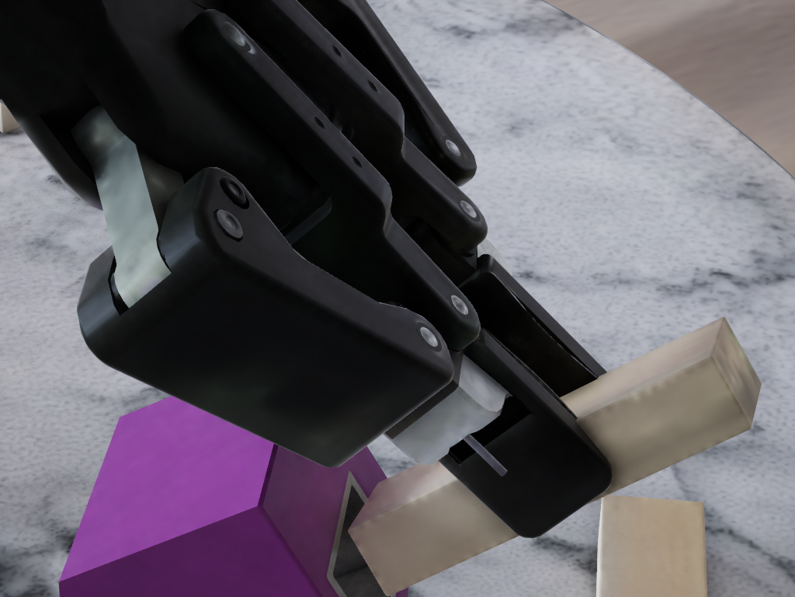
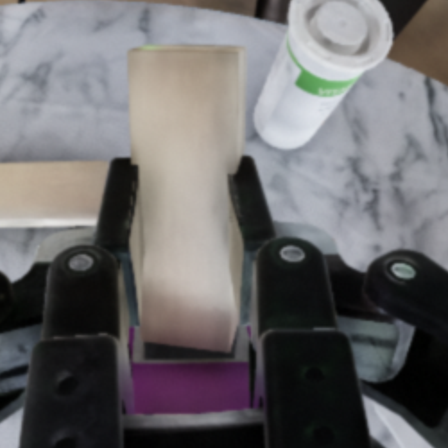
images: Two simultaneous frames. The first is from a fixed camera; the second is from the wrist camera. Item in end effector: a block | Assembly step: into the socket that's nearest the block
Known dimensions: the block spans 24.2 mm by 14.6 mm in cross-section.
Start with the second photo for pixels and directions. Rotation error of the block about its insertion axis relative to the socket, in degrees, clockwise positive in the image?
+16
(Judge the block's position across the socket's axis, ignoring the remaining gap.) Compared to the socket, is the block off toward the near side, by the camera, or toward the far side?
Toward the near side, 4 mm.
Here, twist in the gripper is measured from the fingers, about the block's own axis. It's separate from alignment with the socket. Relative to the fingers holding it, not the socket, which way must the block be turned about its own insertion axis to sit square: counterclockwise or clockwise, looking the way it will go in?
Counterclockwise
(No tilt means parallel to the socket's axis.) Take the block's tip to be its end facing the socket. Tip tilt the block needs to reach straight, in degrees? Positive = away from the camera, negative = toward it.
-4°
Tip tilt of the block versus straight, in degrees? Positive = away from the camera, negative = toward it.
+4°
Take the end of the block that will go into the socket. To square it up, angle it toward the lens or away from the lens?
Toward the lens
